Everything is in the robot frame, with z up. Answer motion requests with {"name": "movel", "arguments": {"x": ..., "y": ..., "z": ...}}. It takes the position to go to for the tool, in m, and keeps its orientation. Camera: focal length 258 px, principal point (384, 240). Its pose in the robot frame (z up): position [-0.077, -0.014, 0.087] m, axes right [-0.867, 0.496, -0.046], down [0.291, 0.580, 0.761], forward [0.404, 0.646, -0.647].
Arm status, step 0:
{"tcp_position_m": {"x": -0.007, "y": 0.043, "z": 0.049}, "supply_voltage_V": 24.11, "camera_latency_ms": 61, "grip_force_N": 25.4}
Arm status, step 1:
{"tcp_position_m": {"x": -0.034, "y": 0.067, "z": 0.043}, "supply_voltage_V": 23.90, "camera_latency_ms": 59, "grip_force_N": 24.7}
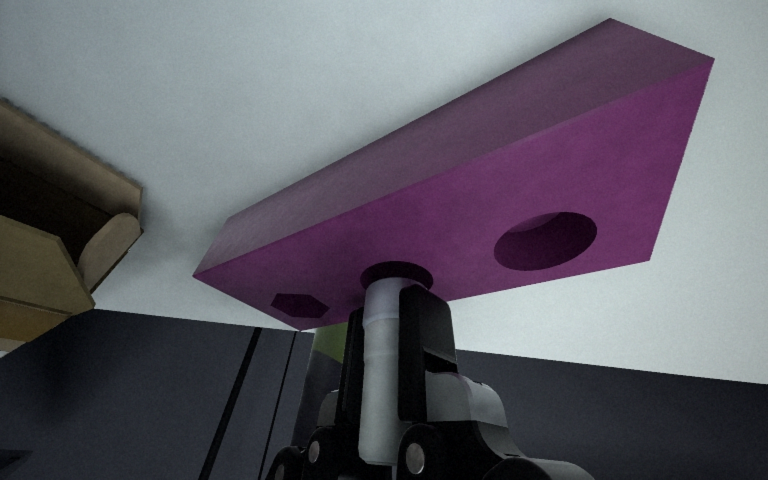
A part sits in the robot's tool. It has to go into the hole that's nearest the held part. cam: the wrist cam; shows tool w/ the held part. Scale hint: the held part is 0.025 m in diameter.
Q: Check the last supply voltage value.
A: 23.90 V
